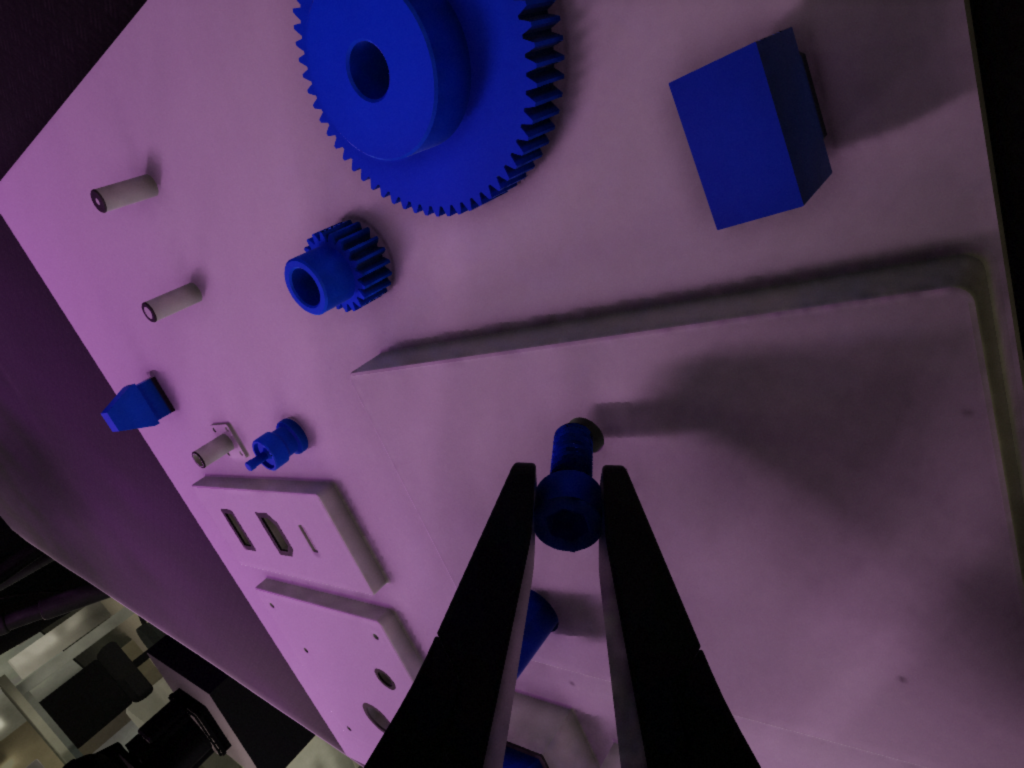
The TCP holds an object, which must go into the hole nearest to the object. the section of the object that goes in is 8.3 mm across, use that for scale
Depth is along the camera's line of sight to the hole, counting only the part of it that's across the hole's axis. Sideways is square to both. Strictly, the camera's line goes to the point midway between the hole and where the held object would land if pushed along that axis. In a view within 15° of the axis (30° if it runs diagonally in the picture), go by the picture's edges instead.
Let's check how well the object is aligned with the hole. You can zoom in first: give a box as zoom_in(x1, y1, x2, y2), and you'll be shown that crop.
zoom_in(450, 350, 640, 540)
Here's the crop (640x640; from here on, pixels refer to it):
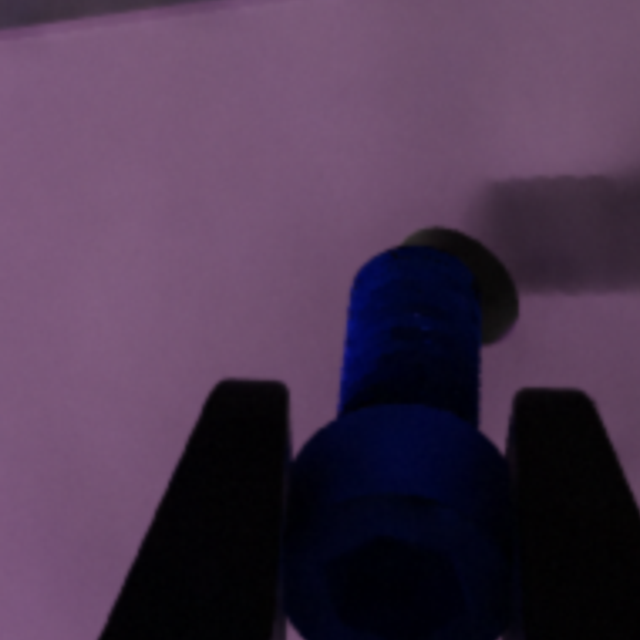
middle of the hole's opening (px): (456, 288)
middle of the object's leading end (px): (415, 294)
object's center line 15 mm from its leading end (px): (402, 440)
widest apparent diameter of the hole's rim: 137 px
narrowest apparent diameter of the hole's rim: 94 px
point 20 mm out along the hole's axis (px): (292, 464)
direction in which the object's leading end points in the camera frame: [0.13, -0.49, 0.86]
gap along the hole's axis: 5.7 mm
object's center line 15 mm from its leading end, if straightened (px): (287, 430)
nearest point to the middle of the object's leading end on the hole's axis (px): (412, 334)
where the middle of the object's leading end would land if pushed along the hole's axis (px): (459, 248)
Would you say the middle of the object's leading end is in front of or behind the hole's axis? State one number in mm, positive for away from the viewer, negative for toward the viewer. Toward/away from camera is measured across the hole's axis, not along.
-3.0
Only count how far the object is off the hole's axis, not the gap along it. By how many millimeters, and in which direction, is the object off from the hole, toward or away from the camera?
3.0 mm toward the camera
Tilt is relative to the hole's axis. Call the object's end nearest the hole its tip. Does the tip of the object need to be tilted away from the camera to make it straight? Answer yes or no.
no
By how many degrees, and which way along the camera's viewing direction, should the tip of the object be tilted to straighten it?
19° toward the camera
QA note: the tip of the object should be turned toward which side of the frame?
Right
